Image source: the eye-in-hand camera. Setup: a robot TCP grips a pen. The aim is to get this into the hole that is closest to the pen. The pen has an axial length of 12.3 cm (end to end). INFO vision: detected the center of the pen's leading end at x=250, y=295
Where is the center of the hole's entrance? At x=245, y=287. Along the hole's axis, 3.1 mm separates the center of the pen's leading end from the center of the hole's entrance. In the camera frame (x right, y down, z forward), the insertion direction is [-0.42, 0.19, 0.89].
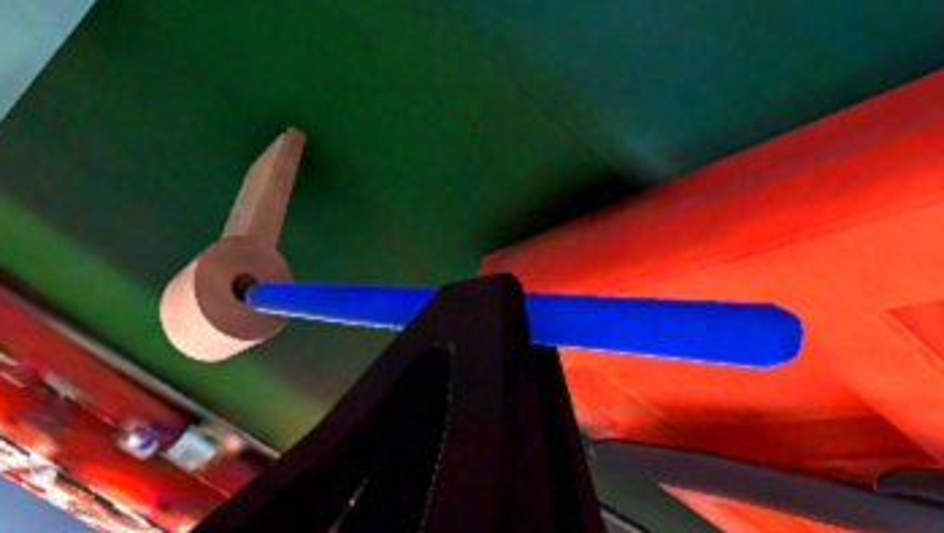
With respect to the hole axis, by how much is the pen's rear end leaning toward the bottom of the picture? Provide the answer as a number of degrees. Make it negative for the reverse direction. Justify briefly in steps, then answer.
Leading end at x=250, y=295
50 mm back along its center line: x=386, y=306
If it were straight, that would be at x=343, y=236
The difference has a component of 60.6 px toward the bottom of the picture
At about 5.14 px/mm, that's 60.6 / 5.14 = 11.8 mm
Its rear end leans asin(11.8 / 50) = 14° that way, so its leading end points toward the top of the picture
So: 14
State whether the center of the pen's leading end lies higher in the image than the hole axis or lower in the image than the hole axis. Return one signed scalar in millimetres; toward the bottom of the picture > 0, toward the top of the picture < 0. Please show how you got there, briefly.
Leading end at x=250, y=295, hole at x=245, y=287
Gap along the axis ≈ 3.1 mm
Pushed straight in, it lands at x=246, y=298
Its miss has a component of 10.9 px toward the bottom of the picture
Scale that way ≈ 3.97 px/mm
Offset = 10.9 / 3.97 = 2.7 mm
So: 2.7
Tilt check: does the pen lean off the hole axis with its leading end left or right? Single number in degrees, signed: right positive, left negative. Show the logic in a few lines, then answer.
Leading end at x=250, y=295
50 mm back along its center line: x=386, y=306
If it were straight, that would be at x=343, y=236
The difference has a component of 48.1 px right
At about 4.75 px/mm, that's 48.1 / 4.75 = 10.1 mm
Its rear end leans asin(10.1 / 50) = 12° that way, so its leading end points left
So: -12
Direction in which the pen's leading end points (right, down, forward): [-0.58, -0.07, 0.81]
